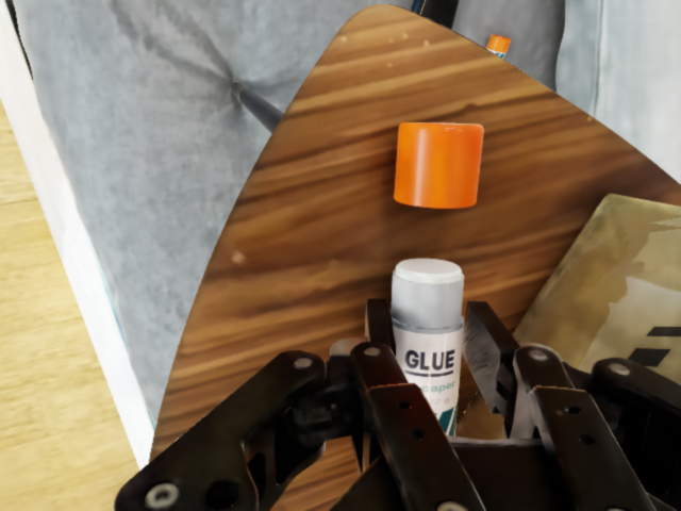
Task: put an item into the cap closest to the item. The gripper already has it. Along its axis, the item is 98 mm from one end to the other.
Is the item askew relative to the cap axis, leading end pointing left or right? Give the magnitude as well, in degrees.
1 degree left
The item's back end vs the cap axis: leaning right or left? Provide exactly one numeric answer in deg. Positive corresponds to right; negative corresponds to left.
1
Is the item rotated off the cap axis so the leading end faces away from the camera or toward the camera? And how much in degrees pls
3 degrees away
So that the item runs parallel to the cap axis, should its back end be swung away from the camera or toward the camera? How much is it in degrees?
3 degrees away
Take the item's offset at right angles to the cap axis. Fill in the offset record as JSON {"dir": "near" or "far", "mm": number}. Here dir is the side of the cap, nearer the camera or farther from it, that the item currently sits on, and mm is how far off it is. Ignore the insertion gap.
{"dir": "near", "mm": 3.4}
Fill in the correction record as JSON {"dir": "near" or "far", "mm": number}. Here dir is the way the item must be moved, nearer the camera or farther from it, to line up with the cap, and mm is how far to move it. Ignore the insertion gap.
{"dir": "far", "mm": 3.4}
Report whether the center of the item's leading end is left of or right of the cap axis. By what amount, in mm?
0.2 mm left
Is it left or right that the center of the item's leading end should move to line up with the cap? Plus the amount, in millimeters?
0.2 mm right
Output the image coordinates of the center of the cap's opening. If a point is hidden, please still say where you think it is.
(434, 200)
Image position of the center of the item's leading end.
(428, 265)
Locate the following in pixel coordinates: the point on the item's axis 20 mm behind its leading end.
(425, 319)
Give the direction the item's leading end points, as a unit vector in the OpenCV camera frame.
[0.01, -0.97, -0.24]
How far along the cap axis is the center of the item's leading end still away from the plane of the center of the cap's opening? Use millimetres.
21.8 mm
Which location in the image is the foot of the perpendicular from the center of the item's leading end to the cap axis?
(429, 262)
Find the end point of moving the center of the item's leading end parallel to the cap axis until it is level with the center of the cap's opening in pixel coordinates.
(433, 202)
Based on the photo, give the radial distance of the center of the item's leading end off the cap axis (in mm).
3.4
